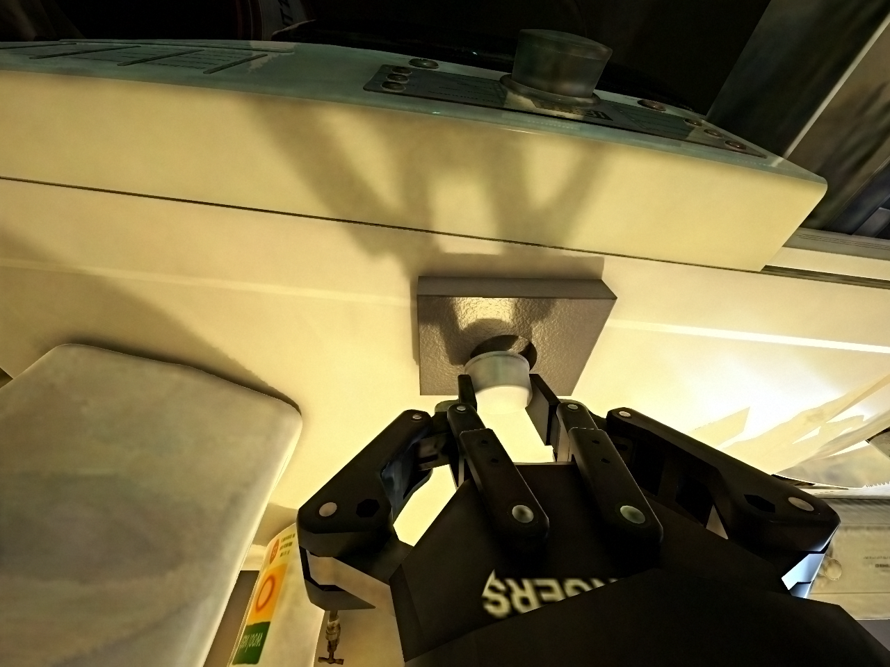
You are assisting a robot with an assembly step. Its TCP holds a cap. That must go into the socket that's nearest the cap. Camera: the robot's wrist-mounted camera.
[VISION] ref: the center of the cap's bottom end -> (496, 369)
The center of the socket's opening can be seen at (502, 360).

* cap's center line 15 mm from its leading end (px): (499, 392)
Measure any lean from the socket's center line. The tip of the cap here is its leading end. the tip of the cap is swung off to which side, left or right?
right
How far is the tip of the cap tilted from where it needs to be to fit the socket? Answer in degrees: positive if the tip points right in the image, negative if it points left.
+3.9°
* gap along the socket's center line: 6 mm
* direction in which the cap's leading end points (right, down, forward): [-0.01, -0.78, 0.63]
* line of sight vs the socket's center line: 45.9 degrees
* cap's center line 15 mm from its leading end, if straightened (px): (500, 389)
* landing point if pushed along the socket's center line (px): (494, 361)
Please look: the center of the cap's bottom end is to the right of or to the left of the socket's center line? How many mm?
5 mm left
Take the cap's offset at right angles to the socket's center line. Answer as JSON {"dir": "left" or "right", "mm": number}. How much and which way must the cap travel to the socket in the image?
{"dir": "right", "mm": 5}
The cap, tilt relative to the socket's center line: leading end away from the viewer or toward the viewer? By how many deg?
11.1 degrees toward
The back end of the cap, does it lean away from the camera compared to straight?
Yes
